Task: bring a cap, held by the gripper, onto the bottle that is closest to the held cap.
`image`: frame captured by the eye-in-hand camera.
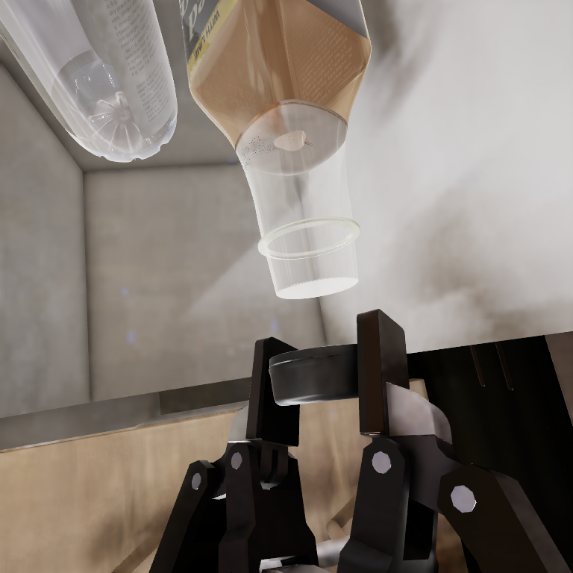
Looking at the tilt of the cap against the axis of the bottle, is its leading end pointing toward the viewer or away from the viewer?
away

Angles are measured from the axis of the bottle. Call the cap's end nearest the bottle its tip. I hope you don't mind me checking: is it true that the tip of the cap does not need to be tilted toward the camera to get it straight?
No
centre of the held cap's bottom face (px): (323, 353)
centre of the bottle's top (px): (317, 289)
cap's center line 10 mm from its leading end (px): (327, 381)
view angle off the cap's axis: 83°
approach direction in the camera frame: [-0.15, -0.96, 0.23]
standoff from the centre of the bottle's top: 23 mm
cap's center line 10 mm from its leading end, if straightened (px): (328, 381)
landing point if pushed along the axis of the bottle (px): (313, 291)
